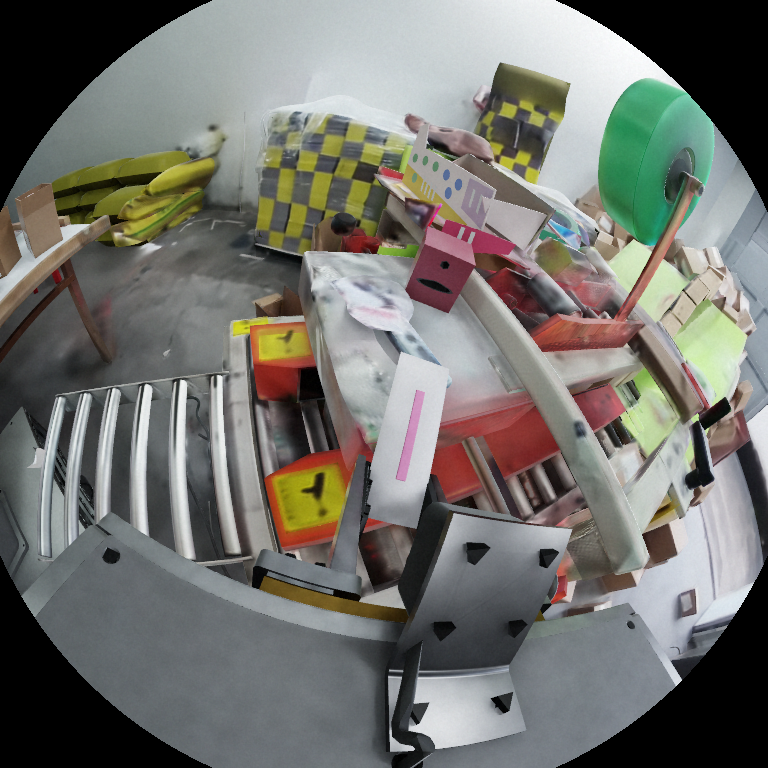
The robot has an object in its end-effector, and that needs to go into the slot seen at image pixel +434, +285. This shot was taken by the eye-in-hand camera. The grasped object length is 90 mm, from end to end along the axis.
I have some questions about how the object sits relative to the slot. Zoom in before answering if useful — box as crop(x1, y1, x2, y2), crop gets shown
crop(200, 150, 660, 610)
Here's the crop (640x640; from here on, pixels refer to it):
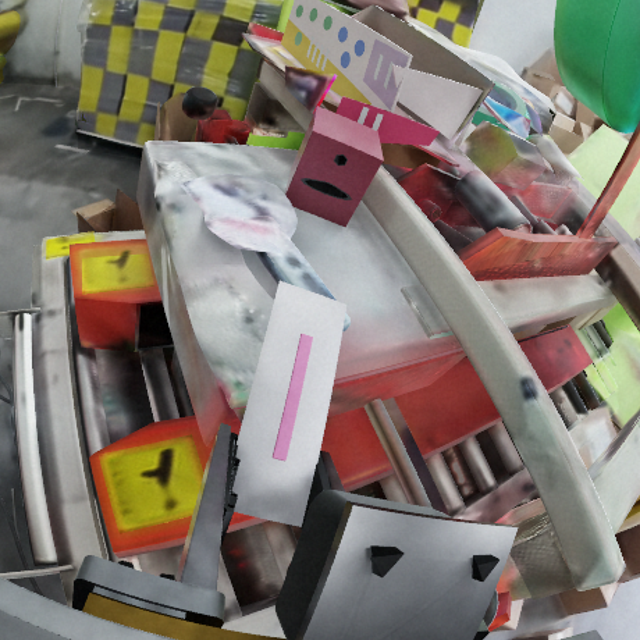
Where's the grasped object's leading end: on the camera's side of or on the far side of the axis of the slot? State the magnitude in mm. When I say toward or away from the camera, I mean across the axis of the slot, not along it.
camera's side, 14.6 mm
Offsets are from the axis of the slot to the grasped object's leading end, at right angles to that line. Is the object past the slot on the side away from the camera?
No
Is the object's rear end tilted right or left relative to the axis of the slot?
left
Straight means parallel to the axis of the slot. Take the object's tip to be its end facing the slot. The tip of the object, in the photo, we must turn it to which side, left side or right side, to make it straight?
left
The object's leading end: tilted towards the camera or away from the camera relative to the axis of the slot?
towards
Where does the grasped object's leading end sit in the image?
x=313, y=292
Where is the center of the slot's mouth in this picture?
x=326, y=188
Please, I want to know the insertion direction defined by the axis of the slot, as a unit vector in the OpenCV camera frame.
[0.18, -0.75, 0.64]
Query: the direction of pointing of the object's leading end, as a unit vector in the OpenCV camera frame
[0.24, -0.87, 0.43]
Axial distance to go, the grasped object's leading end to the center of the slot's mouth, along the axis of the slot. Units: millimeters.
113.5 mm
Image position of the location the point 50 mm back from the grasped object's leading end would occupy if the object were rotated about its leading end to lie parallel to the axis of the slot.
x=300, y=397
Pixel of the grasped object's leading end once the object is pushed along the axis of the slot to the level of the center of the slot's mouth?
x=326, y=168
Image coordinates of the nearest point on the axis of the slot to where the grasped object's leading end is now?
x=314, y=316
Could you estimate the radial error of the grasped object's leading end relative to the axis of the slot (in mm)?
14.7 mm
